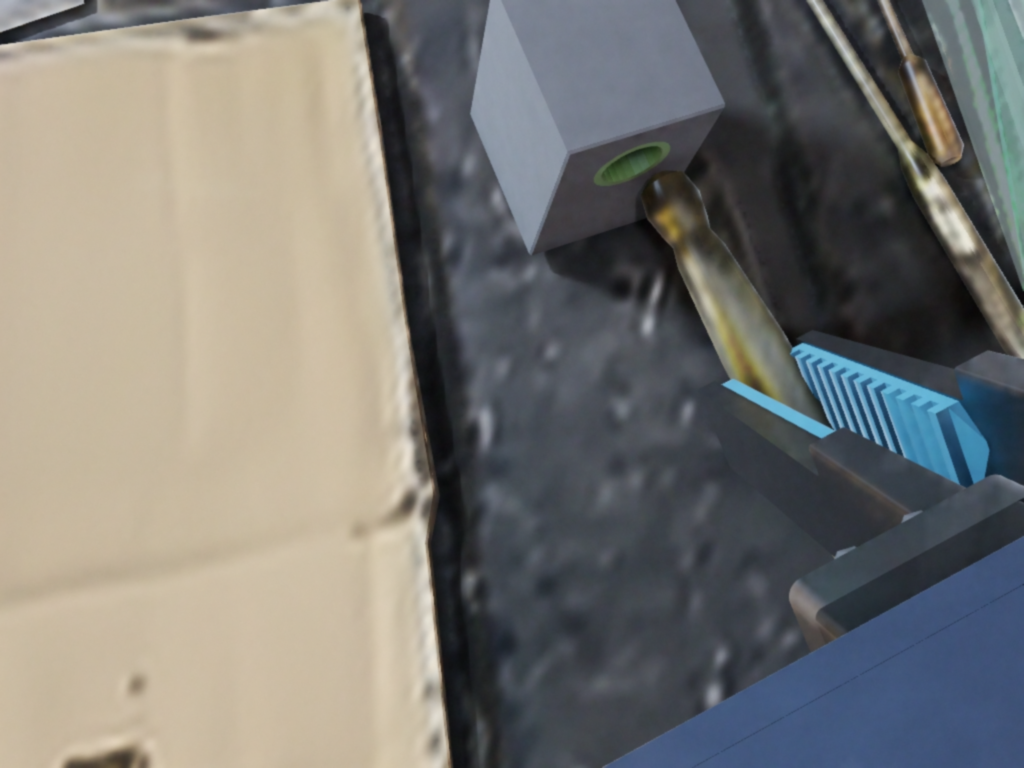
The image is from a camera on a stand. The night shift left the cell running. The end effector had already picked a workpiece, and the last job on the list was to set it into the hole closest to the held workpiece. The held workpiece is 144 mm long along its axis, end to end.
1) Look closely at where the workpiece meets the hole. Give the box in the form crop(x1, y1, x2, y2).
crop(550, 120, 790, 360)
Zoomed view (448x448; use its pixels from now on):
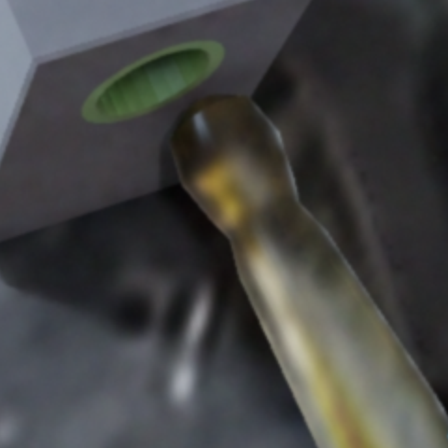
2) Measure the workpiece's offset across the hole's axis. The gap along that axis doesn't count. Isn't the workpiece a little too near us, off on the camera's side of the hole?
No
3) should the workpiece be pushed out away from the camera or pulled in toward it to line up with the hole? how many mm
pulled in toward the camera, 9.4 mm
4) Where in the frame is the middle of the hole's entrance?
x=152, y=83
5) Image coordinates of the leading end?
x=202, y=105
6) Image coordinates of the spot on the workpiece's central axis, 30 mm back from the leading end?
x=337, y=357
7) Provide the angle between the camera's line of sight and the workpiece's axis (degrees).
72 deg
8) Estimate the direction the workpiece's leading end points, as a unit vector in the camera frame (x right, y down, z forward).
[-0.42, -0.88, 0.21]
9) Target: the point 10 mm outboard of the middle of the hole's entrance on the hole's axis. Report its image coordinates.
x=192, y=171
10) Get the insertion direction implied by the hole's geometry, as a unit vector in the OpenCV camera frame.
[-0.37, -0.91, 0.20]
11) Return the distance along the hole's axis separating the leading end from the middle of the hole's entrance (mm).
1.2 mm
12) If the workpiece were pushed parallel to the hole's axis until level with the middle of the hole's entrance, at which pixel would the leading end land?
x=197, y=96
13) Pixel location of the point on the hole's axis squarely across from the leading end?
x=157, y=93
